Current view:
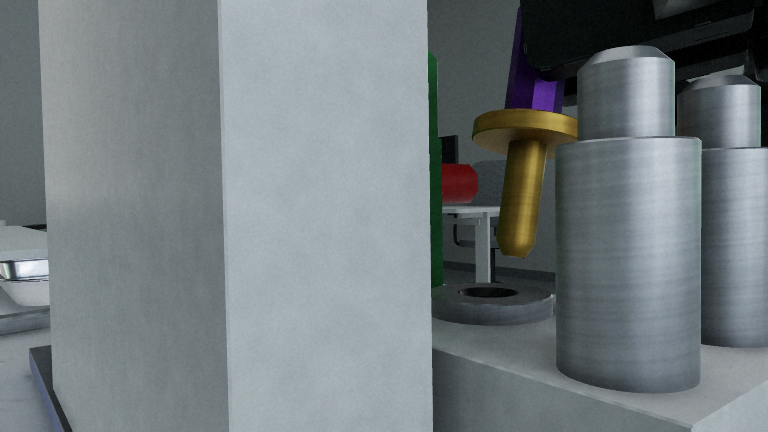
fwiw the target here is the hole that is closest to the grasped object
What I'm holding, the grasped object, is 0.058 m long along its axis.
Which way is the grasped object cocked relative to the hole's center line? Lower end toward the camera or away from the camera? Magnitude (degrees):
9.8° toward
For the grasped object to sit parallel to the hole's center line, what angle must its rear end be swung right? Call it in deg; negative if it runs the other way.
-7.9
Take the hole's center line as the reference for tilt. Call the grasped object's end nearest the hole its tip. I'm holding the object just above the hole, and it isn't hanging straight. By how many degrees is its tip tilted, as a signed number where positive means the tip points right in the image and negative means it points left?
-7.9°
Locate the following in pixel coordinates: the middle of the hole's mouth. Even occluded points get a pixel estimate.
(487, 292)
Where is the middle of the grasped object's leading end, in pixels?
(513, 256)
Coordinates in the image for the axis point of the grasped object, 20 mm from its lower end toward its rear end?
(525, 163)
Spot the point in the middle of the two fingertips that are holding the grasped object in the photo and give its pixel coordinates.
(538, 46)
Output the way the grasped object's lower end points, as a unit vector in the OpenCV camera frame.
[-0.15, 0.98, -0.10]
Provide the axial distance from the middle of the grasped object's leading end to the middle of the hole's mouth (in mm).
7.4
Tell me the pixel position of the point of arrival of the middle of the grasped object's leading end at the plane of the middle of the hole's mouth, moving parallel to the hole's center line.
(513, 292)
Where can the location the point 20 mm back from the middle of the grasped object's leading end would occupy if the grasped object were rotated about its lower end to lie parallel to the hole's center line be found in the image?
(512, 160)
